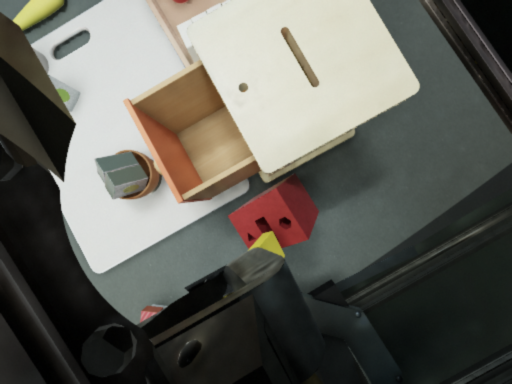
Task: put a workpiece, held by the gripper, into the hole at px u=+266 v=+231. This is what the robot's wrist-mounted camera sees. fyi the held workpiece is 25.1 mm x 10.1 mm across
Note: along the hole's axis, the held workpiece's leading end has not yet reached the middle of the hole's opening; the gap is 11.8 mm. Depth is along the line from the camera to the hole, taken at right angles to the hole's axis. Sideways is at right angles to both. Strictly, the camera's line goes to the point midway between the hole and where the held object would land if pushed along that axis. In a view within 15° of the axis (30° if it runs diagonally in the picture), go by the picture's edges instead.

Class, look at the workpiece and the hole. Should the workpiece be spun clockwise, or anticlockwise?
anticlockwise
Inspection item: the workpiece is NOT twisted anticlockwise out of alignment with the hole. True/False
True
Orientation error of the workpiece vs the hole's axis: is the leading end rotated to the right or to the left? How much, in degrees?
1 degree right
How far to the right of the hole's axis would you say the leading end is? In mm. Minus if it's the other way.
+12.3
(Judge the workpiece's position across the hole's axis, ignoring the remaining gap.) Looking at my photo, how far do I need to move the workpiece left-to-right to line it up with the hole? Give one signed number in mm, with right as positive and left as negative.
-12.3 mm
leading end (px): (274, 243)
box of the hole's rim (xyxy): [254, 216, 279, 244]
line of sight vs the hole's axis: 40 degrees
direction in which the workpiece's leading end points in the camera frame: [0.48, -0.30, 0.82]
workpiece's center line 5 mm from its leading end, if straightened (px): (272, 247)
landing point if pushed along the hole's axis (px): (279, 236)
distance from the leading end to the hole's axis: 12.9 mm
